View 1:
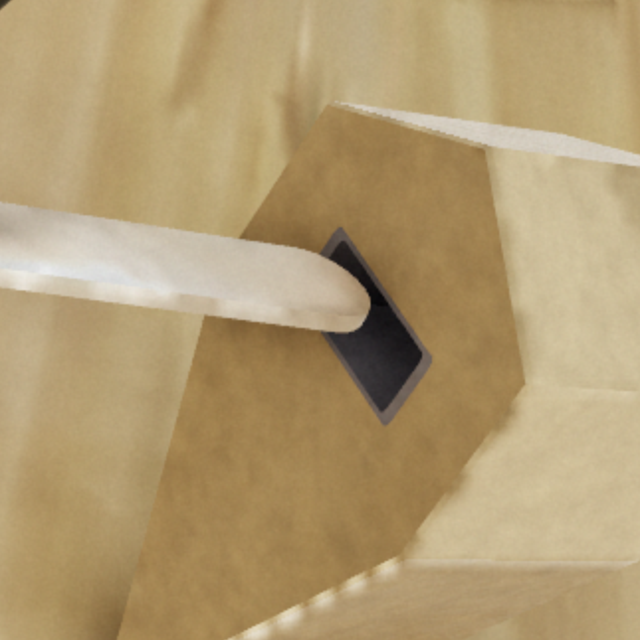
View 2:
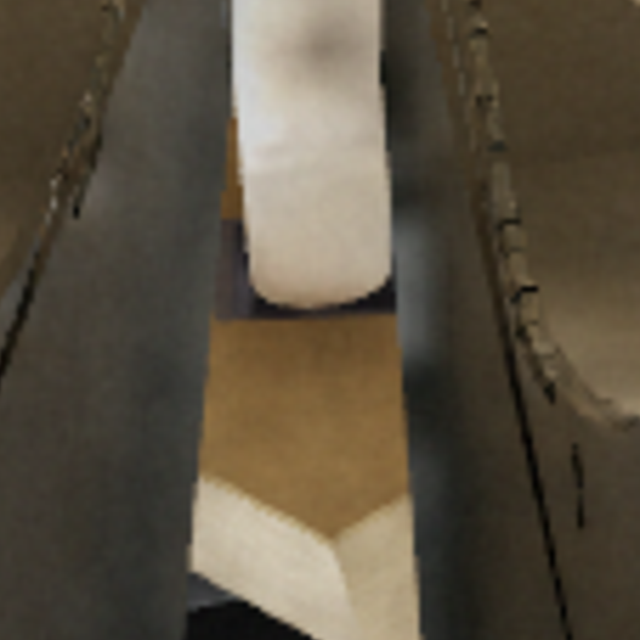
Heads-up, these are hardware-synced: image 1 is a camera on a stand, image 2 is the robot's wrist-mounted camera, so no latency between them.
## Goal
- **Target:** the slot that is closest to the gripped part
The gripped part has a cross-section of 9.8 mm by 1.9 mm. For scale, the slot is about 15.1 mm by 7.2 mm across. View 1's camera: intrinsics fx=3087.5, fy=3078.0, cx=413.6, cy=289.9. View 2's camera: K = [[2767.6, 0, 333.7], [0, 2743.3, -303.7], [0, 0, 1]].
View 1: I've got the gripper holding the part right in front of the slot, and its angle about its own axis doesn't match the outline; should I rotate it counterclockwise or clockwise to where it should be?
Rotate it 5° clockwise.

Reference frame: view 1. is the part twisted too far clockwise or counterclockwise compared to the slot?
counterclockwise

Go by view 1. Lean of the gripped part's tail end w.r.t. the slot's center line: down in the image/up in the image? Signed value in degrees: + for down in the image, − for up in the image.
-3

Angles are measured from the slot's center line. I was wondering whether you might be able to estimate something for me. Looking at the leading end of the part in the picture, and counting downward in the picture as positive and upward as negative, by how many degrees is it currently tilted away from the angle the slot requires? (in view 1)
+3°

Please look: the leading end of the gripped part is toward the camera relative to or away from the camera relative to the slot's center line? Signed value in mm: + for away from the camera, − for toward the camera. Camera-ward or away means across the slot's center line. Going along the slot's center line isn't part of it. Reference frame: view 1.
-2.7

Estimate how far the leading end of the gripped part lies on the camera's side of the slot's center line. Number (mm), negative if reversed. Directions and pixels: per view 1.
2.7

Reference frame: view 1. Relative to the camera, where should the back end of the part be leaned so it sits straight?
Toward the camera

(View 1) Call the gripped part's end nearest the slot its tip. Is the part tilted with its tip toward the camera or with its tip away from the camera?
It's tilted 5° with its tip toward the camera.
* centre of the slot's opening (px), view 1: [362, 325]
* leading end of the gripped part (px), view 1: [360, 296]
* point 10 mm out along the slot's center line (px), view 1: [276, 318]
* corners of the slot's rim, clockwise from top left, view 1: [342, 237], [424, 355], [382, 415], [302, 296]
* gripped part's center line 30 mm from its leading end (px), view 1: [65, 253]
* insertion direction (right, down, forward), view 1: [0.72, 0.06, 0.69]
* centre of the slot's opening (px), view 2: [331, 265]
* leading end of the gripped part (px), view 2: [320, 295]
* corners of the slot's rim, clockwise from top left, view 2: [231, 225], [432, 216], [434, 306], [229, 314]
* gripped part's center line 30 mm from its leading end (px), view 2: [312, 96]
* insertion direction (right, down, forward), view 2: [0.11, 0.58, 0.81]
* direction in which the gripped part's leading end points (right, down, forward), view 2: [0.01, 0.60, 0.80]
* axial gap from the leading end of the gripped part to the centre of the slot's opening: 3.0 mm
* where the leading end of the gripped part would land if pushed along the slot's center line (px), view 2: [325, 312]
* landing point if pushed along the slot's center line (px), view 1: [385, 298]

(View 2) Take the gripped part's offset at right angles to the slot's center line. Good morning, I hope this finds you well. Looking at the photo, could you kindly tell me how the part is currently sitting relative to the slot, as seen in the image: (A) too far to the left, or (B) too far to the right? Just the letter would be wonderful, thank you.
A

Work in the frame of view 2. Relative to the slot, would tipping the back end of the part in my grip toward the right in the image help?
No

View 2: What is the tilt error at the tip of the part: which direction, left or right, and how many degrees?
Left, 6°
